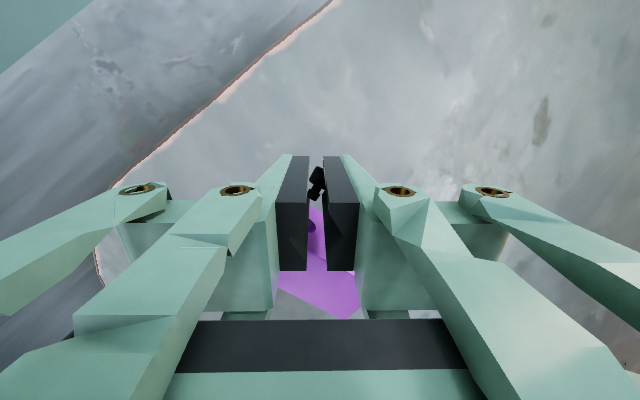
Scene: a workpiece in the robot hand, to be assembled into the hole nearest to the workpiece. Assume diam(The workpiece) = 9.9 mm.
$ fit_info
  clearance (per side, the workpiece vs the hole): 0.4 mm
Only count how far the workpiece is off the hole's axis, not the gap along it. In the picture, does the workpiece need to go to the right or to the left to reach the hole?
It needs to go to the right.
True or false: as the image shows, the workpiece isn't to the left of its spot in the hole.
False
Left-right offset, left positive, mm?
4.8 mm
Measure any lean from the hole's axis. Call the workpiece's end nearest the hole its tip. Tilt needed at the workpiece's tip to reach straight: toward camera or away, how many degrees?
Away, 23°
